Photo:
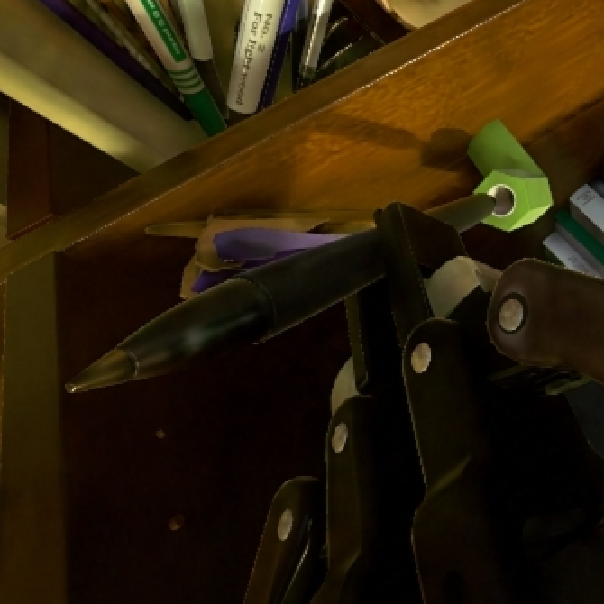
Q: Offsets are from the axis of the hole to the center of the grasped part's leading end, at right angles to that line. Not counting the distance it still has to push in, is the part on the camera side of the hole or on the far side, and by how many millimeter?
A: On the far side, 2 mm.
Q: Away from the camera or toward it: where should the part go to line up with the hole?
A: Toward it
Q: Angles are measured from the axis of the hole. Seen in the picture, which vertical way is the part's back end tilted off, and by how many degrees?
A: Down, 5°
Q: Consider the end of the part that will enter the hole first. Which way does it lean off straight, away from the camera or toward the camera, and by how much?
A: Away from the camera, 3°
